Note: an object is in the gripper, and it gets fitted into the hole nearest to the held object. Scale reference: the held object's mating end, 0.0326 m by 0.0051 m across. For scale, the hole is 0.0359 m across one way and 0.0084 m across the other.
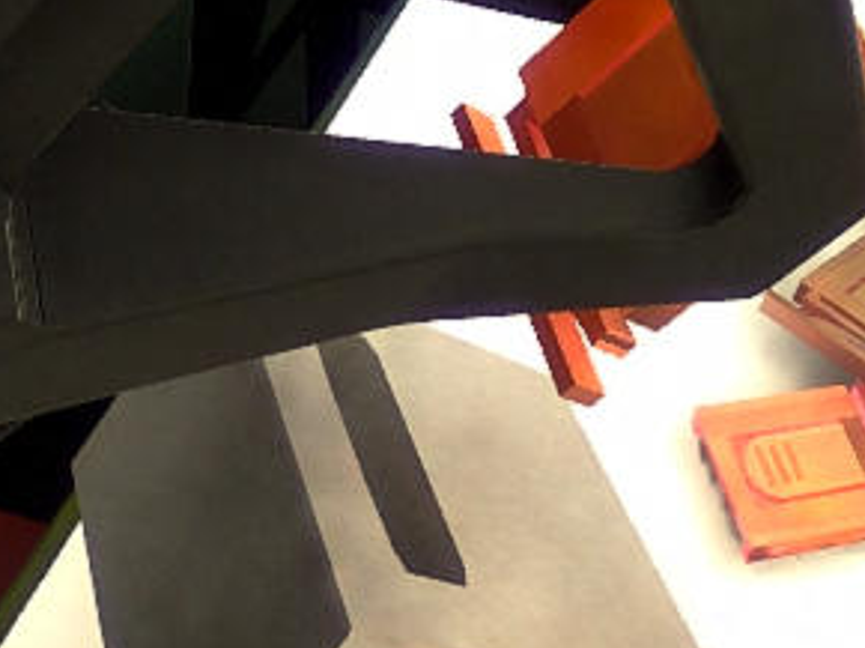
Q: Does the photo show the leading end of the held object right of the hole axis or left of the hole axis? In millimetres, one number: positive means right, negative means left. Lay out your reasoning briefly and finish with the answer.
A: Leading end at [516, 254], hole at [383, 443]
Gap along the axis ≈ 23.5 mm
Pushed straight in, it lands at [370, 440]
Its miss has a component of 12.0 px left
Scale that way ≈ 10.71 px/mm
Offset = 12.0 / 10.71 = 1.1 mm
So: -1.1
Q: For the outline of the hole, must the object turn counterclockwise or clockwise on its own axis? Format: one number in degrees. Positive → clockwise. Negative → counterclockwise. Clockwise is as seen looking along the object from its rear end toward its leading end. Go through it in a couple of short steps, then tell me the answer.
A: Across its leading end, its midline runs from [464, 122] to [574, 402]
Matched to the hole, that would run from [482, 133] to [555, 394]
So it's rolled about 8° counterclockwise
So: 8
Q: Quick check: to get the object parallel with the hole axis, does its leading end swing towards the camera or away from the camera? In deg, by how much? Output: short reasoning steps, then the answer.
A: If it were straight, the object would be seen about 71° from end-on
It's seen about 66° from end-on
Its rear end leans 71 - 66 = 5° towards the camera, so its leading end points away from the camera
So: towards, 5°
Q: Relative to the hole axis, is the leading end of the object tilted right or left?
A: left
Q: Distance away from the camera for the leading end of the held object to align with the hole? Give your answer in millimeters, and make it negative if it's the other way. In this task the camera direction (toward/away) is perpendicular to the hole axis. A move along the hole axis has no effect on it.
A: 1.1
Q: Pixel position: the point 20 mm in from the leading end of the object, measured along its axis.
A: [683, 110]
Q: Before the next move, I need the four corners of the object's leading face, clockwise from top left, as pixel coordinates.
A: [449, 114], [479, 130], [589, 407], [558, 396]
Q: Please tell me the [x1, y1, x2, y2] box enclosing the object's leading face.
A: [449, 114, 589, 407]
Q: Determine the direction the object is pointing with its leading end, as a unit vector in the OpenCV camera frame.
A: [-0.74, 0.54, 0.40]
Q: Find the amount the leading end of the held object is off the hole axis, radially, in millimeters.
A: 1.6 mm
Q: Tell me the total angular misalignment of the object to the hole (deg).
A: 12°
